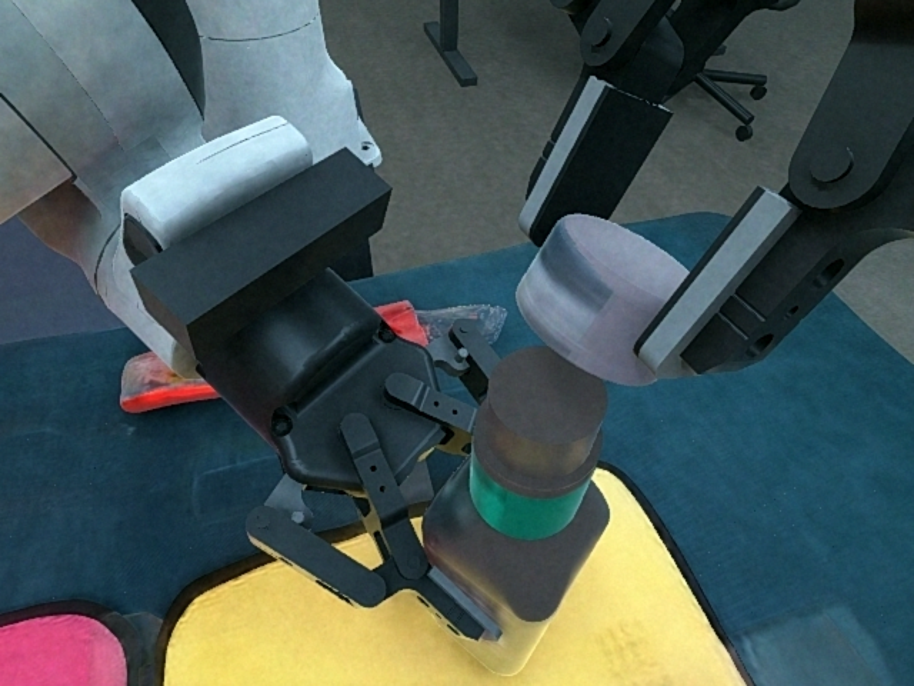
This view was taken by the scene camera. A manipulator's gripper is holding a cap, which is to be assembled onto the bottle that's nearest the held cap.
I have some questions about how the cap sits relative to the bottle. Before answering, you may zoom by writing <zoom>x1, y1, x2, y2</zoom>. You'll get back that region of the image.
<zoom>430, 200, 720, 490</zoom>
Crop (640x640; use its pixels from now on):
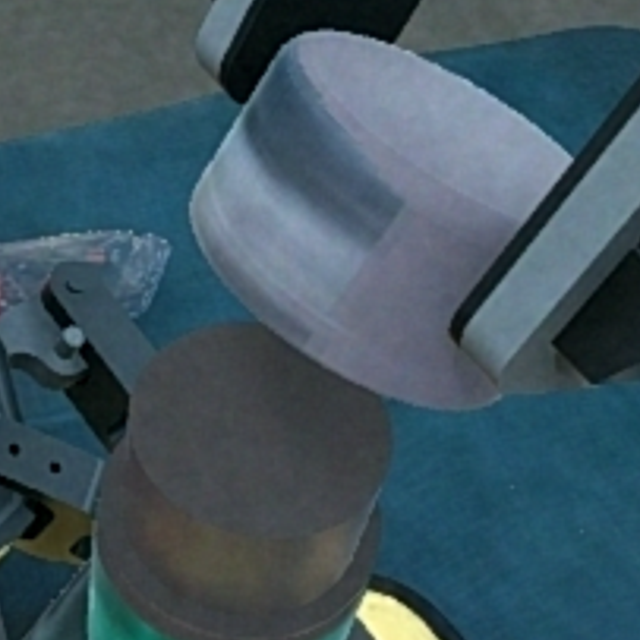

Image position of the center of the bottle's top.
[259, 421]

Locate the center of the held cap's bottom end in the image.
[348, 283]

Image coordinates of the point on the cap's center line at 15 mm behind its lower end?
[427, 172]

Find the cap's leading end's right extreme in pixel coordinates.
[508, 374]

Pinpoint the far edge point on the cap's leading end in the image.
[351, 206]

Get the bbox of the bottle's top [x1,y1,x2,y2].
[128, 319, 393, 537]

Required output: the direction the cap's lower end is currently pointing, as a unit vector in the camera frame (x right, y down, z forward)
[-0.40, 0.74, 0.54]

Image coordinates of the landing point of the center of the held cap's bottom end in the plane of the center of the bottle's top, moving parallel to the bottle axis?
[313, 393]

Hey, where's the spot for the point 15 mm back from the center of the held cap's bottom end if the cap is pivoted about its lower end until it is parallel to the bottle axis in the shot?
[380, 183]

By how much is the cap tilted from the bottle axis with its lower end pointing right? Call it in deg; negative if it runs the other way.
-16

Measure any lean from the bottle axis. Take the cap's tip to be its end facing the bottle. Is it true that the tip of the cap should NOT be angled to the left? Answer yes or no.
yes

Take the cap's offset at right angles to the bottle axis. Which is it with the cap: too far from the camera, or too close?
Too far from the camera, 6.3 mm.

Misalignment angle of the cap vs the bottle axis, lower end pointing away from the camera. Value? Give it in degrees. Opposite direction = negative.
-21

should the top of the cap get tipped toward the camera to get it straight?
yes
